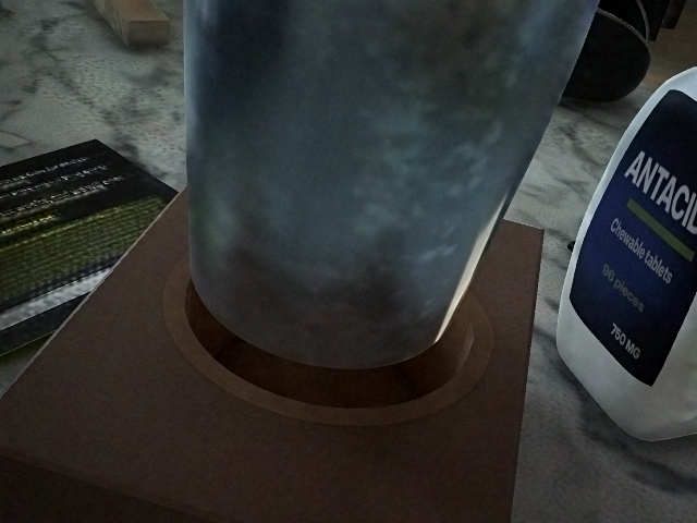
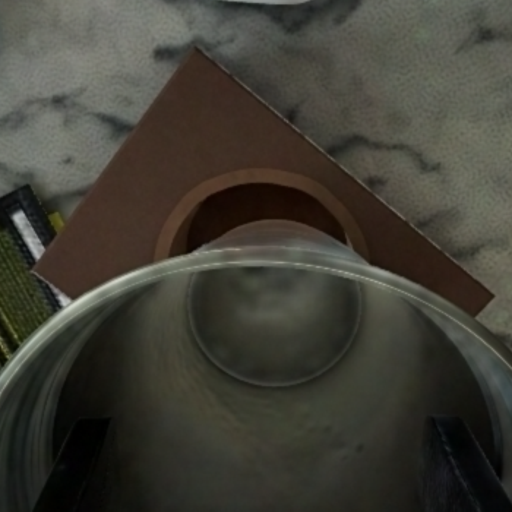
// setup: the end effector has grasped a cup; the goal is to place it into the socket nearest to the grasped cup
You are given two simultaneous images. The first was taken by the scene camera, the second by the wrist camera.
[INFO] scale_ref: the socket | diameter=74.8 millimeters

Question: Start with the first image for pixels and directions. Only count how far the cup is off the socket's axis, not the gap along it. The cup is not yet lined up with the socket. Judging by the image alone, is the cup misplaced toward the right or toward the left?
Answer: Toward the left
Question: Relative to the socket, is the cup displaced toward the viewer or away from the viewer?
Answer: Toward the viewer
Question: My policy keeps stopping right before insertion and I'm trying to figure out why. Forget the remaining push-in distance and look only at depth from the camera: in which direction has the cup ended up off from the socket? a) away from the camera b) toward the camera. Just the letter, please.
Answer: b
